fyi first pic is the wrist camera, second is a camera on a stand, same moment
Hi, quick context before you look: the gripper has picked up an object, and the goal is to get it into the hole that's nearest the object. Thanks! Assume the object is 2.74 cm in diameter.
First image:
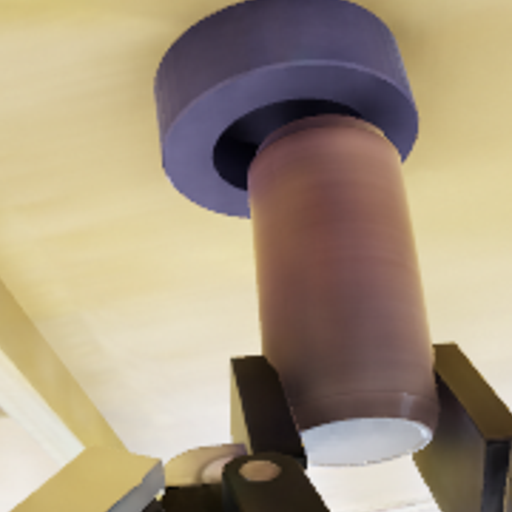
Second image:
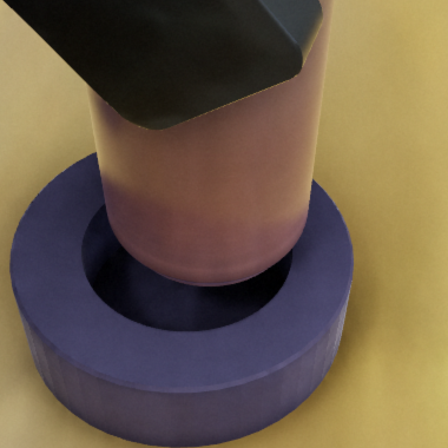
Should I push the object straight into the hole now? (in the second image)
Not yet. Tilt the object's back end 3.7 degrees away from the camera, pivoting on its leading end. Shift the object 2.8 mm left and 4.7 mm toward the camera. Then guide it straight in.
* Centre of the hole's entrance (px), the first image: (292, 149)
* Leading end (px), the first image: (322, 154)
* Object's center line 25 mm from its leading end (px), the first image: (338, 278)
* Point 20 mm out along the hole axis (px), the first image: (311, 245)
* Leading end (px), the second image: (210, 217)
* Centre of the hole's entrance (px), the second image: (190, 247)
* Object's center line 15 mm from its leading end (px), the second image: (209, 150)
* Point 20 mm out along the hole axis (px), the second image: (187, 148)
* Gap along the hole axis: 1.0 mm
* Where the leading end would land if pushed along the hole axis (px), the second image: (210, 222)
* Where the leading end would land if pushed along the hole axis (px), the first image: (321, 150)
